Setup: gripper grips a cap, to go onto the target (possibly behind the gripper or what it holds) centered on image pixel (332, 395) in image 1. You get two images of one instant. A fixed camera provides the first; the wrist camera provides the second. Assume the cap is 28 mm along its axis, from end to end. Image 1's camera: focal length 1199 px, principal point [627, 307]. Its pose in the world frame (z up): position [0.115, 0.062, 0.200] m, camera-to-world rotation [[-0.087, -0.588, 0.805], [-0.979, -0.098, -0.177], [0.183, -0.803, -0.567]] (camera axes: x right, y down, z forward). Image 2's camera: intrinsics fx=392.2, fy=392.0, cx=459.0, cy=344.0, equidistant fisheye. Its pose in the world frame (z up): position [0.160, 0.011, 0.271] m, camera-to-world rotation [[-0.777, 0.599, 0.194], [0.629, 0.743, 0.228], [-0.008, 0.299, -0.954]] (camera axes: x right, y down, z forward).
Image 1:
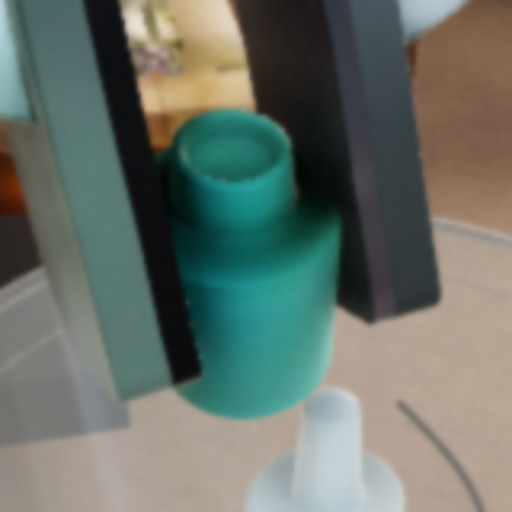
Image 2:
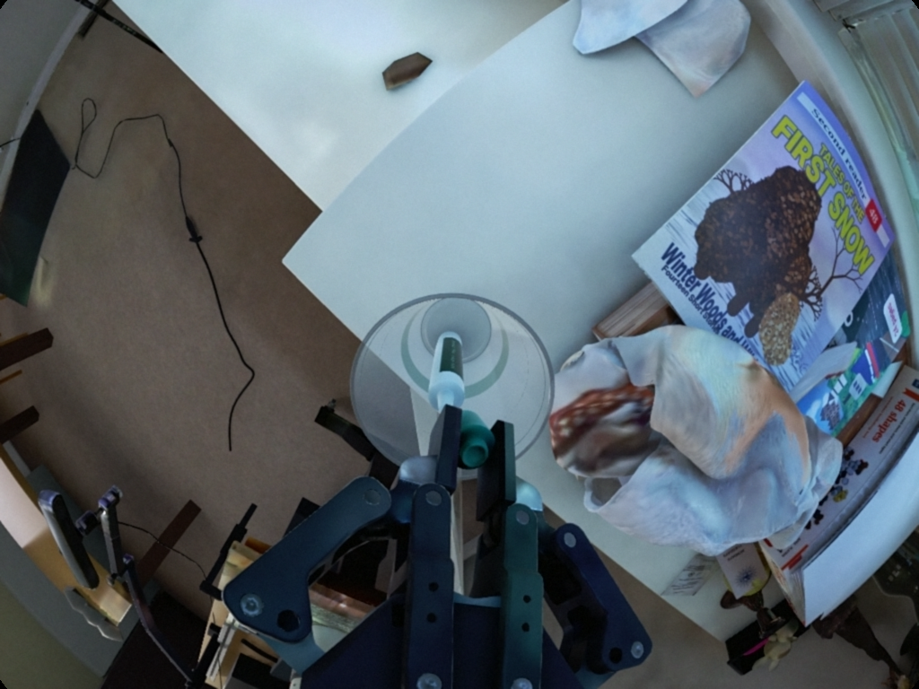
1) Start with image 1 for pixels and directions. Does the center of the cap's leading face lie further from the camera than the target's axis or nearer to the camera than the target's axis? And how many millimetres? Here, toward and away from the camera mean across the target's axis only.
2.2 mm nearer
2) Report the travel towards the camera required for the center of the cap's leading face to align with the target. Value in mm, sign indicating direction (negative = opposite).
-2.2
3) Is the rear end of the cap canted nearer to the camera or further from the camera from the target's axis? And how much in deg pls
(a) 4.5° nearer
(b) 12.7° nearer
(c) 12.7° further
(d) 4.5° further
b
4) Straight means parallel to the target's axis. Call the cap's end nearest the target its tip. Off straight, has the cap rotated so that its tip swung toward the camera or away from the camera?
Away from the camera
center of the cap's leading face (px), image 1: [246, 349]
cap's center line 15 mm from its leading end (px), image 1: [238, 248]
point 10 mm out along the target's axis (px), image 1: [336, 322]
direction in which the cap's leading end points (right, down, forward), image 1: [-0.19, 0.65, 0.73]
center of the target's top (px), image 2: [445, 411]
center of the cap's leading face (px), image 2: [462, 428]
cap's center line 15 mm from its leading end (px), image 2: [469, 442]
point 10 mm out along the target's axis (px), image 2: [444, 421]
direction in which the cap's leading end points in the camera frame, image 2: [-0.17, -0.16, 0.97]
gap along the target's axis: 7.9 mm
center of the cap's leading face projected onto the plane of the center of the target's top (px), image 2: [462, 420]
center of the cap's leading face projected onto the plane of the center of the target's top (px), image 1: [245, 408]
